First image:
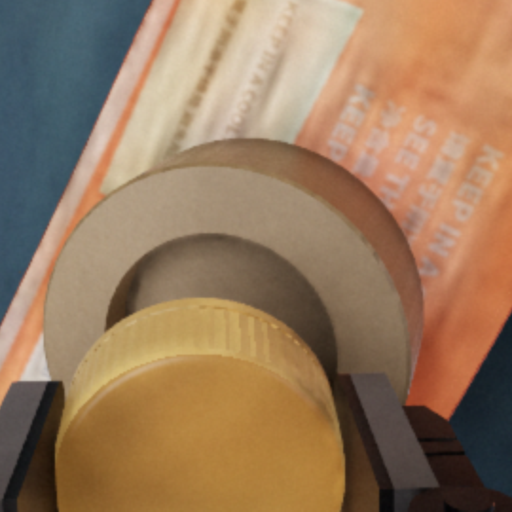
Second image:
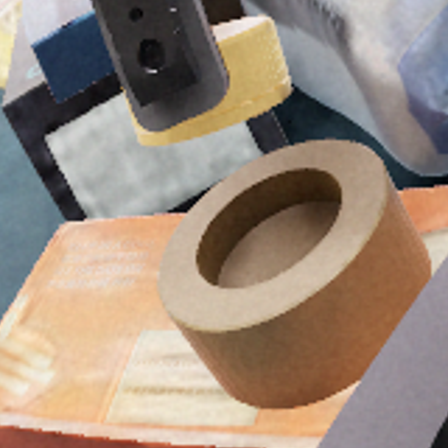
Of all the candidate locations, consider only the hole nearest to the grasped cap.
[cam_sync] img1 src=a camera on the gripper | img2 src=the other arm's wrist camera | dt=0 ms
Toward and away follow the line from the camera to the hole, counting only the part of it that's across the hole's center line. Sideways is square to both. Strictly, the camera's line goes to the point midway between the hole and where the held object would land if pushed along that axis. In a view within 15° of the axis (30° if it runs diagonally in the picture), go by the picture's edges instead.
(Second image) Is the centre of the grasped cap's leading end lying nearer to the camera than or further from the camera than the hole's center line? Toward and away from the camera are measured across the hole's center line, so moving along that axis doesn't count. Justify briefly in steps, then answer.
The second image: leading end at [215, 114], hole at [267, 225]
The first image: leading end at [200, 420], hole at [217, 350]
Let g be the gap along the axis, d the offset away from the second image's camera, and s the offset to the right in the second image
s ≈ 1.8 mm
In the second image it looks 26.6 mm out along the axis: 0.87 g + 0.49 d = 26.6
In the first image it looks 9.6 mm out along the axis: 0.43 g - 0.72 d + 0.54 s = 9.6
Solving: g = 27.9 mm, d = 4.7 mm
=> further

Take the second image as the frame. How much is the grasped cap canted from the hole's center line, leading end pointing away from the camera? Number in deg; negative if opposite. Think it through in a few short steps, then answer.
If it were straight, the grasped cap would be seen about 67° from end-on
It's seen about 81° from end-on
Its rear end leans 81 - 67 = 14° further from the camera, so its leading end points nearer to the camera
=> -14

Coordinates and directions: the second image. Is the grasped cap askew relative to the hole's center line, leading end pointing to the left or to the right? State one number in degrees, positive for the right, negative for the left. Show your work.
Leading end at [215, 114]
10 mm back along its center line: [202, 71]
If it were straight, that would be at [196, 76]
The difference has a component of 7.5 px to the right
At about 4.2 px/mm, that's 7.5 / 4.2 = 1.8 mm
Its rear end leans asin(1.8 / 10) = 10° that way, so its leading end points to the left
=> -10

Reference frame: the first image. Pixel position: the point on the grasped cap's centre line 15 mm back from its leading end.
[199, 477]

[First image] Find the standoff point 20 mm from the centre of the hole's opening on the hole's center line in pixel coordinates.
[183, 394]

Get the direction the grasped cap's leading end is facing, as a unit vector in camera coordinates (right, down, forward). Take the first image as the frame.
[-0.02, -0.29, 0.96]

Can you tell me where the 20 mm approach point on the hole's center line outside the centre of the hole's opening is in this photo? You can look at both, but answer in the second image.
[228, 155]

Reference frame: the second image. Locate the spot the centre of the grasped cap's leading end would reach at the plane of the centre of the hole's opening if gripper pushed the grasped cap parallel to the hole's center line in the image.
[268, 212]

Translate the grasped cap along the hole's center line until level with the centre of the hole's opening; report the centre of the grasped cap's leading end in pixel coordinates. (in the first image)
[245, 354]
